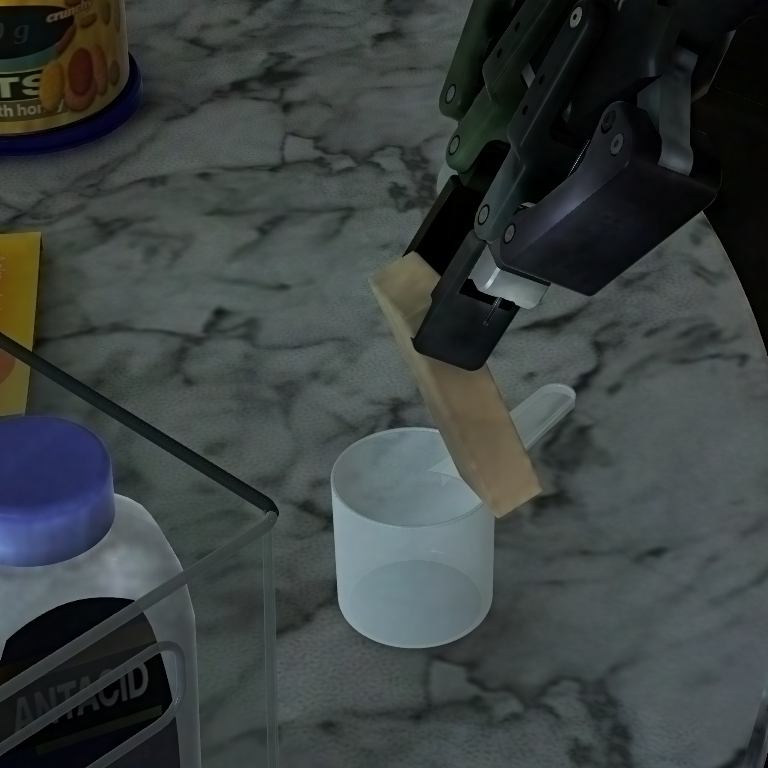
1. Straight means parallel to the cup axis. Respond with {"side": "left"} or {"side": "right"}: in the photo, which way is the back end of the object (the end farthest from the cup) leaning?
{"side": "left"}

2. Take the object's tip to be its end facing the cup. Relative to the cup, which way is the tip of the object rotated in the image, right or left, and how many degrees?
Right, 19 degrees

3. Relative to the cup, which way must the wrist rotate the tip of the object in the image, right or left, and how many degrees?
Left, 19 degrees

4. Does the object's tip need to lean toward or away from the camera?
It needs to lean toward the camera.

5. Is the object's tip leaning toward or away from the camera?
It's leaning away from the camera.

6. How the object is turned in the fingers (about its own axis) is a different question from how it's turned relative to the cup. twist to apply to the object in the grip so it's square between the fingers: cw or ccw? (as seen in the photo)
cw

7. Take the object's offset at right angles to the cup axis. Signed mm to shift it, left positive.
25 mm

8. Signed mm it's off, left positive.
-25 mm

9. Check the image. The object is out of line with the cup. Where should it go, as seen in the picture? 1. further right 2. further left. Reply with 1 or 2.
2

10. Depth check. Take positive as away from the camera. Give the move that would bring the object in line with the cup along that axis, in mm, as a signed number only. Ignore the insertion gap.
+10

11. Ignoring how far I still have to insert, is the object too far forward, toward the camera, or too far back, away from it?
It's too far forward.
